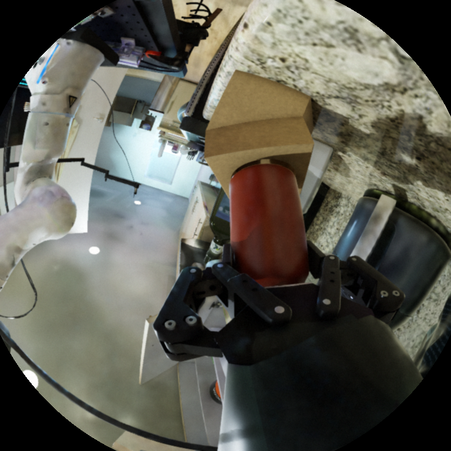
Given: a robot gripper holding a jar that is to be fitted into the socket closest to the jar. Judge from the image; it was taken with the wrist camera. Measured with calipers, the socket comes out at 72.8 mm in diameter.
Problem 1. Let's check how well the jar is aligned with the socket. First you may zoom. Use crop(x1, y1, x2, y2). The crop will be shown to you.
crop(190, 110, 380, 300)
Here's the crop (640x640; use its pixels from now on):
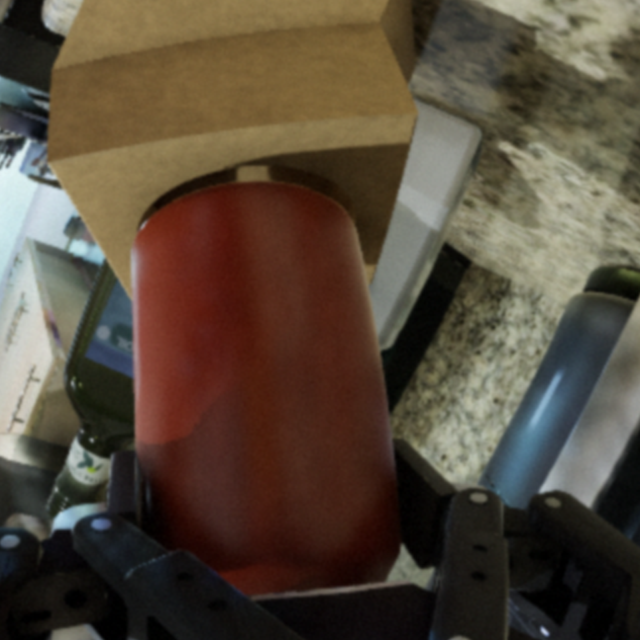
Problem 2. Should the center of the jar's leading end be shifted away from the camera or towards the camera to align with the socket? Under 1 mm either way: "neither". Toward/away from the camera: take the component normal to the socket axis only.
away
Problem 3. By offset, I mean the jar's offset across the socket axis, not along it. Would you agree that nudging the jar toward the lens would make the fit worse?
Yes
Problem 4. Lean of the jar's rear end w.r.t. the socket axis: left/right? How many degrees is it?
0°
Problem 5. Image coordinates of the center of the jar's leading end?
x=243, y=241
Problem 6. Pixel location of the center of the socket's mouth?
x=247, y=232
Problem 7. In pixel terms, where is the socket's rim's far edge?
x=253, y=280
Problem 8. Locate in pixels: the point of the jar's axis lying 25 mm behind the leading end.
x=251, y=312
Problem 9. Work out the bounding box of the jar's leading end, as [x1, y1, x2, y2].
[136, 176, 349, 288]
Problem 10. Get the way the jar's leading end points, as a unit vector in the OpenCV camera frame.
[-0.02, -0.96, 0.29]
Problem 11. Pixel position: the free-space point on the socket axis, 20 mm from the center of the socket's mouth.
x=254, y=286
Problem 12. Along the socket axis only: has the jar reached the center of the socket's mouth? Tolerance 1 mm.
no
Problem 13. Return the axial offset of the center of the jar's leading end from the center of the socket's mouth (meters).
0.0057
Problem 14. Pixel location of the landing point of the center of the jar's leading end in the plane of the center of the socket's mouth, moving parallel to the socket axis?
x=241, y=226
